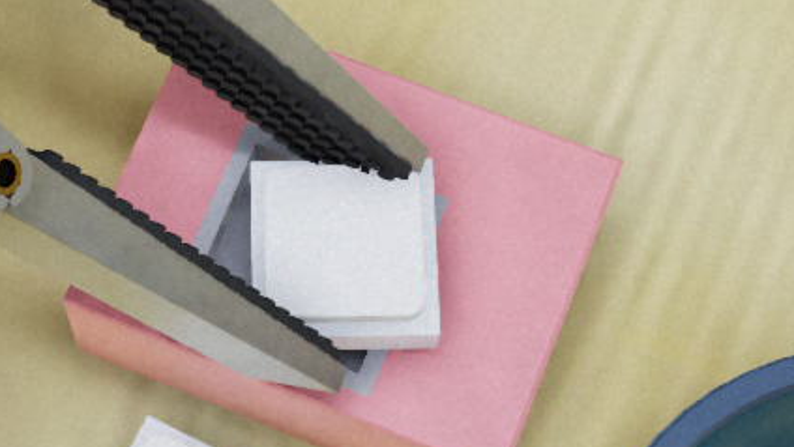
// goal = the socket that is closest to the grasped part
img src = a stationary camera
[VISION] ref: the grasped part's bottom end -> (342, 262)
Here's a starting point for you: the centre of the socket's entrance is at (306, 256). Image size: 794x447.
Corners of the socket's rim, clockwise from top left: (256, 142), (426, 208), (358, 373), (184, 304)
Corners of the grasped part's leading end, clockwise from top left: (251, 178), (429, 175), (437, 348), (253, 351)
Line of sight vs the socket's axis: 17 deg
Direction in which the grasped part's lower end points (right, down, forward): [0.04, 0.34, 0.94]
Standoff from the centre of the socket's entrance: 1.7 mm
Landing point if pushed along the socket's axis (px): (342, 265)

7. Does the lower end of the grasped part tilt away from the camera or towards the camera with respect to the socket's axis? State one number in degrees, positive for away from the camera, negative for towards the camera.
1

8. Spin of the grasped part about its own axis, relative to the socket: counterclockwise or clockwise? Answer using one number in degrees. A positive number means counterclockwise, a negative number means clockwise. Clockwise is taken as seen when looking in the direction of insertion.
23

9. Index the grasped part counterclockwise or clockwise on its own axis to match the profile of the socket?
Clockwise

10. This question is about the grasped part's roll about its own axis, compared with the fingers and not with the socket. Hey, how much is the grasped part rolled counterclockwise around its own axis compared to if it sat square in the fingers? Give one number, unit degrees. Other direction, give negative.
21

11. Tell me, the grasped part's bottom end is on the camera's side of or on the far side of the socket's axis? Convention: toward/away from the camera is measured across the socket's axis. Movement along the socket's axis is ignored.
Camera's side

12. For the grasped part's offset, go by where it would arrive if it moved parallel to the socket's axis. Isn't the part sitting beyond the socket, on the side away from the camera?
No
